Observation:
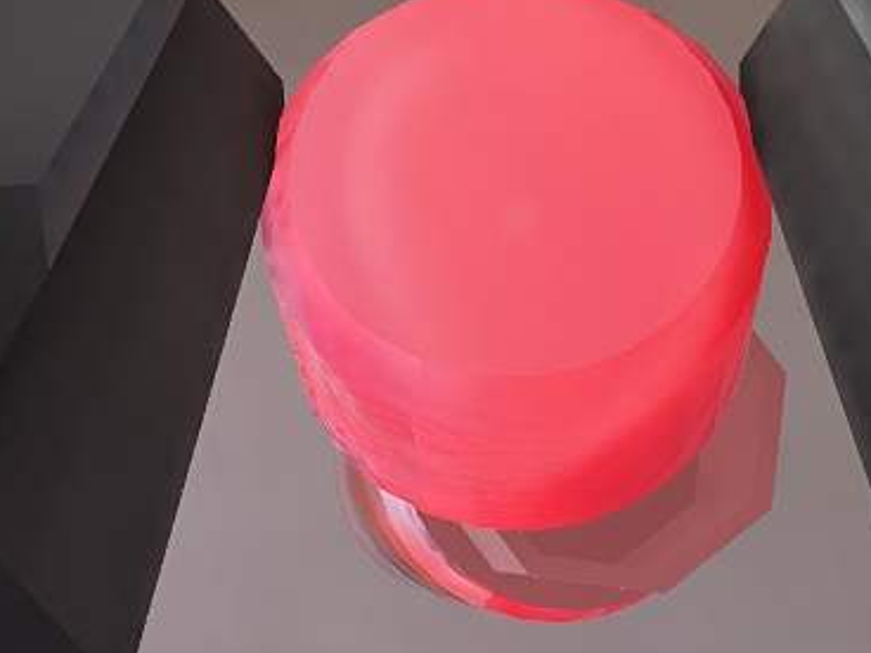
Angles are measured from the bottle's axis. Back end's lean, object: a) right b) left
b
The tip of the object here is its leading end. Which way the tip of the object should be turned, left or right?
It should be turned to the left.
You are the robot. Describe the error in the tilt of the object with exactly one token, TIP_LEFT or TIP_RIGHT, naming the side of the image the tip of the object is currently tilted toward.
TIP_RIGHT
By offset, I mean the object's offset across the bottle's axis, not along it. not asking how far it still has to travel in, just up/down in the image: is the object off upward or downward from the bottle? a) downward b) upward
b
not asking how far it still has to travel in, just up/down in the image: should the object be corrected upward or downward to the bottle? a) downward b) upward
a
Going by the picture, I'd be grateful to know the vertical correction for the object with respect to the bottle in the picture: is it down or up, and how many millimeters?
Down, 6.1 mm
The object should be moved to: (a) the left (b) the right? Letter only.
b
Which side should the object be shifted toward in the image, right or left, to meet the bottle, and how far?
Right, 7.4 mm
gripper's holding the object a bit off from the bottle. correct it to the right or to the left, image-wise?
to the right
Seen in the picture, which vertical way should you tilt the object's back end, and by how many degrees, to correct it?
Down, 18°
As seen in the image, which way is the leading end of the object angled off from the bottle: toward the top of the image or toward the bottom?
bottom
